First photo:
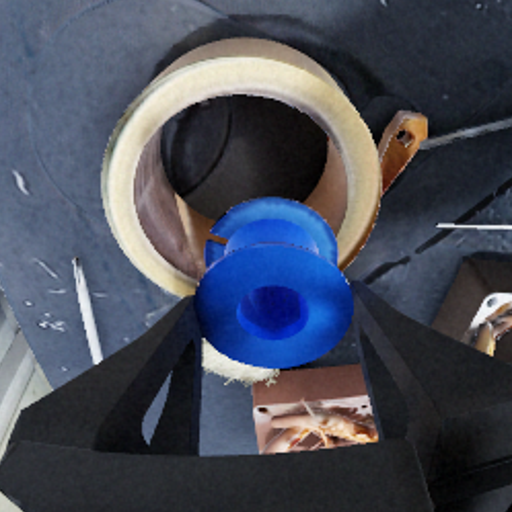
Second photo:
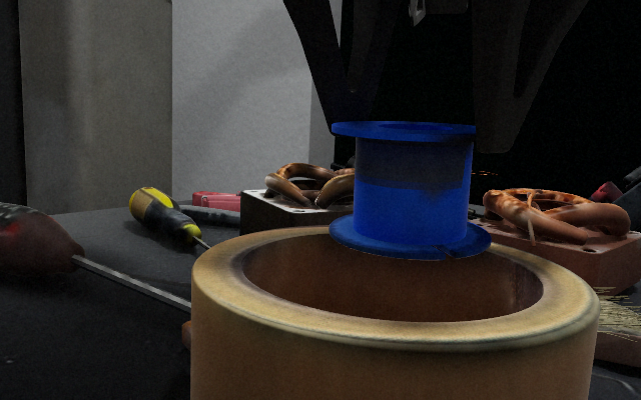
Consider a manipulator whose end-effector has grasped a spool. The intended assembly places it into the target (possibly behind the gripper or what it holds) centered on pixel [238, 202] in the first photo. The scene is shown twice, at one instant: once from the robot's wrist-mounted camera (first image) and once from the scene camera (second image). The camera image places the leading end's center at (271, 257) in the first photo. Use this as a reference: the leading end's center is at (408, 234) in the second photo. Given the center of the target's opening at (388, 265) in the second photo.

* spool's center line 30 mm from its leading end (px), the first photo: (272, 306)
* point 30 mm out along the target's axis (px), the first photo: (235, 248)
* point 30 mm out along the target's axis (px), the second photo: (396, 157)
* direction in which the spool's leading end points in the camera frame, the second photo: [-0.03, 0.98, 0.21]
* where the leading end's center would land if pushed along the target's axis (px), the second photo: (407, 246)
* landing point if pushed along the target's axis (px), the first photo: (271, 251)
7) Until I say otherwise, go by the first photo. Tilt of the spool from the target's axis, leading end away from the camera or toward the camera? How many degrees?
away, 3 degrees
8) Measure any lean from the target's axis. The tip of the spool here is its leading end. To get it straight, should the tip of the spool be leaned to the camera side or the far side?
Lean it 3° to the camera side.
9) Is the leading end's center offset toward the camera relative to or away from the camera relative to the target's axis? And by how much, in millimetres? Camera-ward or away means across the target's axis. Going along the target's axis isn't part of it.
away, 21.6 mm
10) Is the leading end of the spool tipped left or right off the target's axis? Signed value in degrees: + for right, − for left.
+1
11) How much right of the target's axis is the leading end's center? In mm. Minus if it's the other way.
+11.9
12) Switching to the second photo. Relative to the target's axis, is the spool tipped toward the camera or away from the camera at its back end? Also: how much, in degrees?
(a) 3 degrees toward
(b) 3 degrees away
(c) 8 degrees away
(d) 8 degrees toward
a
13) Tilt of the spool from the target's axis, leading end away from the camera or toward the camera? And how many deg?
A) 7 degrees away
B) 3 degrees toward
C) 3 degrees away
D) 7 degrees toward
C
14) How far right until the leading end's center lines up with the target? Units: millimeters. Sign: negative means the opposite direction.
-4.9
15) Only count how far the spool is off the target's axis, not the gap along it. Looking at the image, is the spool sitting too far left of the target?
No
